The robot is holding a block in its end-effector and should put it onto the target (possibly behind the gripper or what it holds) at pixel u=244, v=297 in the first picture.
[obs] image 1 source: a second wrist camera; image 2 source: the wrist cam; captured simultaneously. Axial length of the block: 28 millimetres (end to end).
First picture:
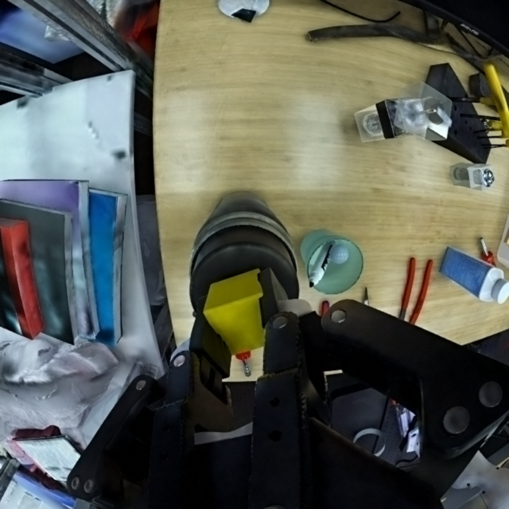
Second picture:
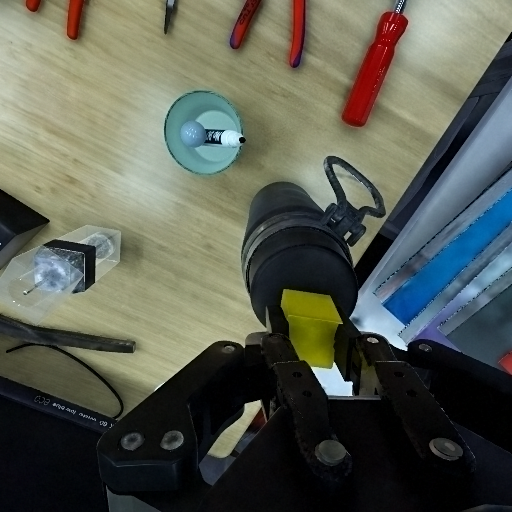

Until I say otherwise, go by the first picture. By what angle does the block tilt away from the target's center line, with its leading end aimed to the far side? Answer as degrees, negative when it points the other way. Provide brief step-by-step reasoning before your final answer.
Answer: If it were straight, the block would be seen about 28° from end-on
It's seen about 28° from end-on
Its back end leans 28 - 28 = 0°
So: 0

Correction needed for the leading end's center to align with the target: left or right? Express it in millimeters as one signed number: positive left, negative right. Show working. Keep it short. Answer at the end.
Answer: Leading end at (243, 297), target at (244, 297)
Gap along the axis ≈ 9.9 mm
Pushed straight on, it lands at (243, 289)
Its miss has a component of 0.6 px left
Scale that way ≈ 1.78 px/mm
Offset = 0.6 / 1.78 = 0.3 mm
So: -0.3

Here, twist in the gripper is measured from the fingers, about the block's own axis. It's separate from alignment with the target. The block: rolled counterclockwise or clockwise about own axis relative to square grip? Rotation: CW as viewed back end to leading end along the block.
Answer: clockwise

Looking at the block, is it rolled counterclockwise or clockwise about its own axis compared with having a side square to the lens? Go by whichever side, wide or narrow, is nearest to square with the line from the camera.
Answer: counterclockwise

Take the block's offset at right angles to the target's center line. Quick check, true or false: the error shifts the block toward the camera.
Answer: True

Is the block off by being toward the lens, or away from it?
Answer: Toward the lens, 5.3 mm.
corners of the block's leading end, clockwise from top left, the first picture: (210, 283), (258, 266), (275, 309), (230, 325)
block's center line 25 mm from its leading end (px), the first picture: (244, 323)
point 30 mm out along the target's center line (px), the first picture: (245, 327)
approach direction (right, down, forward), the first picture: [-0.05, -0.32, 0.95]
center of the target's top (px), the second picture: (304, 296)
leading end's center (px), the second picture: (302, 312)
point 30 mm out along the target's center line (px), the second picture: (312, 324)
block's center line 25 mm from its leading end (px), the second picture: (309, 339)
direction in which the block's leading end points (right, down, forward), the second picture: [0.02, -0.34, 0.94]
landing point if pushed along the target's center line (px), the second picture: (300, 304)
